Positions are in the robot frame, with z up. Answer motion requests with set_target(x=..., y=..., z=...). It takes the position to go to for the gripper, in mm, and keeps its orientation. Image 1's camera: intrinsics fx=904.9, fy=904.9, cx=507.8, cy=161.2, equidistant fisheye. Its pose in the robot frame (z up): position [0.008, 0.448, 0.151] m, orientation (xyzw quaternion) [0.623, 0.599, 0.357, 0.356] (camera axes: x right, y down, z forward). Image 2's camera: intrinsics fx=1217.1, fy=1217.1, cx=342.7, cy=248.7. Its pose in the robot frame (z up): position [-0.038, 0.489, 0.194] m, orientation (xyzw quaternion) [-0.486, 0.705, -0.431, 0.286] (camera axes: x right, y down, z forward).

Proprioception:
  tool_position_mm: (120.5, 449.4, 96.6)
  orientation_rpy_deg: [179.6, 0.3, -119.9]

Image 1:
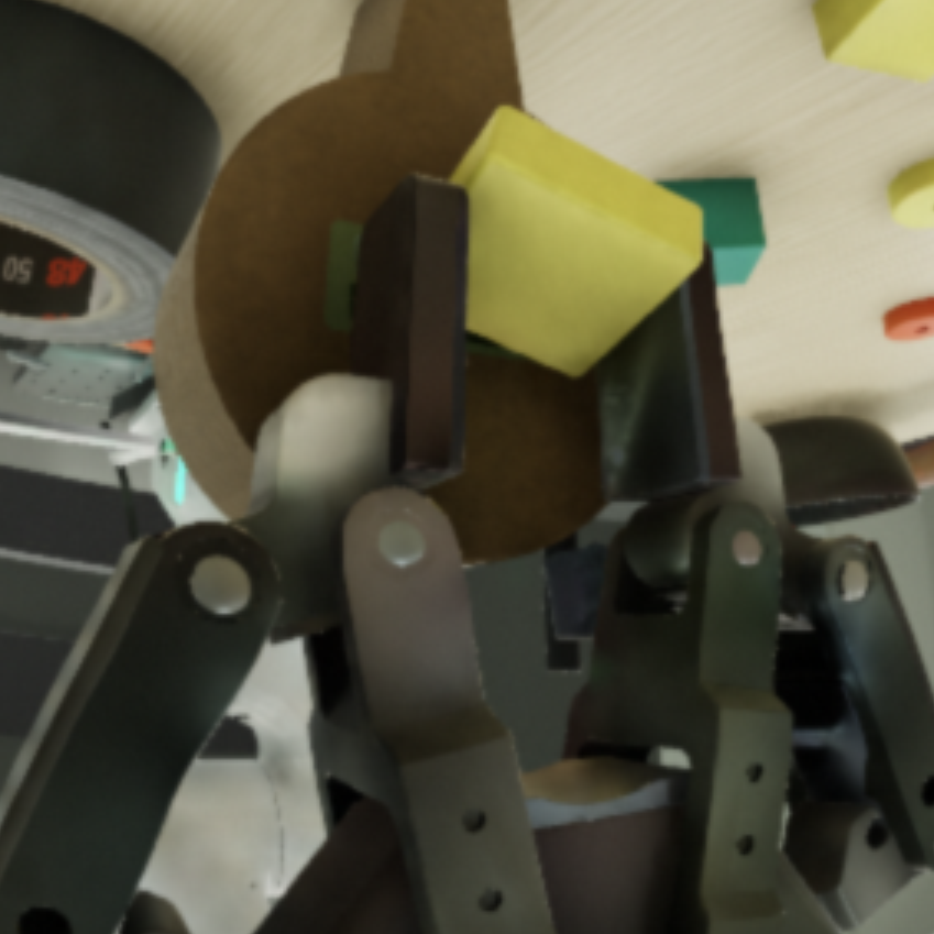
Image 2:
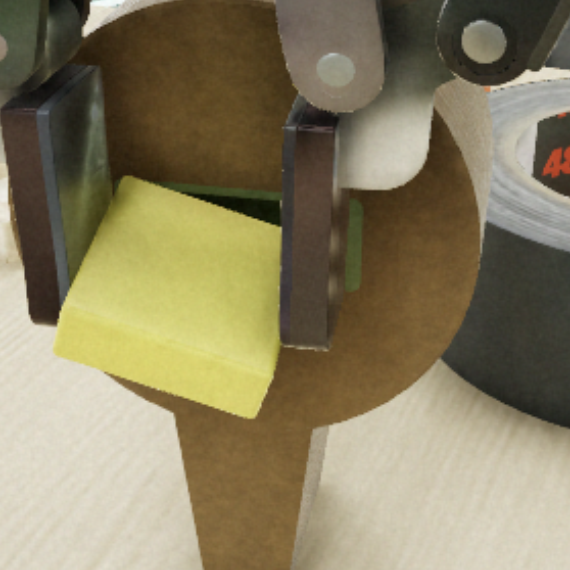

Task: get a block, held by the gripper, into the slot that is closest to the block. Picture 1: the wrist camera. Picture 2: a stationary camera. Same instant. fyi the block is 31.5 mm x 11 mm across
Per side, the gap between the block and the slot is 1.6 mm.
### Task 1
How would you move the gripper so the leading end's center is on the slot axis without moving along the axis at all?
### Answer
set_target(x=118.8, y=446.6, z=92.9)
